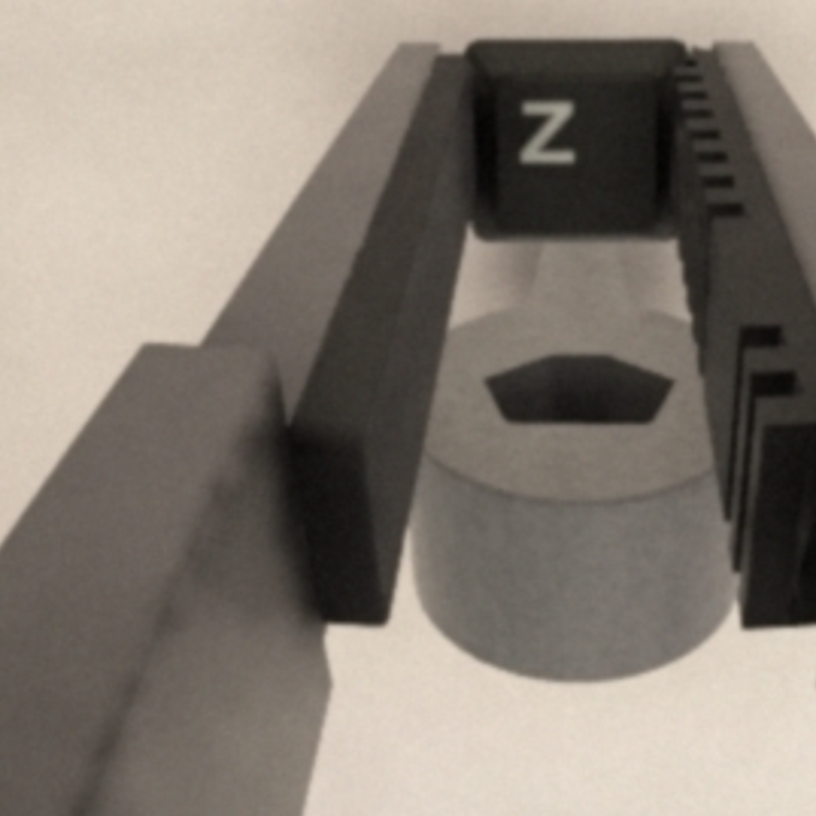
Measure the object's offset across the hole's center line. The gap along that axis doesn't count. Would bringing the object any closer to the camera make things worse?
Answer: Yes
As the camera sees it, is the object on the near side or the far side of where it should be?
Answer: the near side
